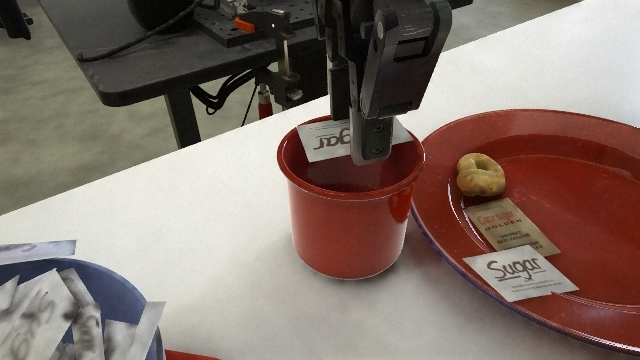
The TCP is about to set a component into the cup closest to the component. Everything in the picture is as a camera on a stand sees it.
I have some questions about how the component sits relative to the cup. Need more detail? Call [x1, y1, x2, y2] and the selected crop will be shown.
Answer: [240, 40, 500, 300]
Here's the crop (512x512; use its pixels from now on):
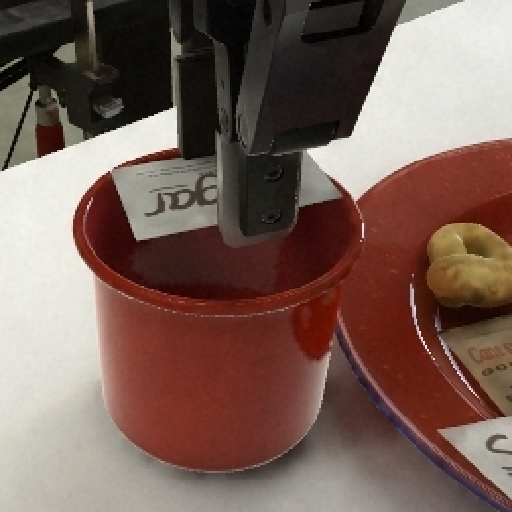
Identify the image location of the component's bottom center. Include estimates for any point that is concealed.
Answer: x=213, y=188
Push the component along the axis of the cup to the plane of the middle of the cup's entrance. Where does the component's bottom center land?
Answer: x=213, y=222
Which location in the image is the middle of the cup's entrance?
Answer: x=218, y=214
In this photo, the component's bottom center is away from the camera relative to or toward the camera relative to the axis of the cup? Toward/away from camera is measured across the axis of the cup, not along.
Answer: toward
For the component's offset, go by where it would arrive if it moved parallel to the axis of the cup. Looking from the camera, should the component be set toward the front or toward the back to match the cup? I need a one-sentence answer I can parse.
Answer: It should be set toward the back.
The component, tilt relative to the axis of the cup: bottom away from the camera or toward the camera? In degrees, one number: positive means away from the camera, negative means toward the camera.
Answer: 1
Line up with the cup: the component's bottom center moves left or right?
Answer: right
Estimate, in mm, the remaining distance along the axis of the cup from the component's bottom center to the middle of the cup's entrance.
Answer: 12.6 mm
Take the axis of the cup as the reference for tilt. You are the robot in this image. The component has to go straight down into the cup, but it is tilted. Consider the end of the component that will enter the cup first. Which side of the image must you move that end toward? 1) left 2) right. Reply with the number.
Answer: 1
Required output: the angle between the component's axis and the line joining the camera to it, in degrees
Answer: 57°
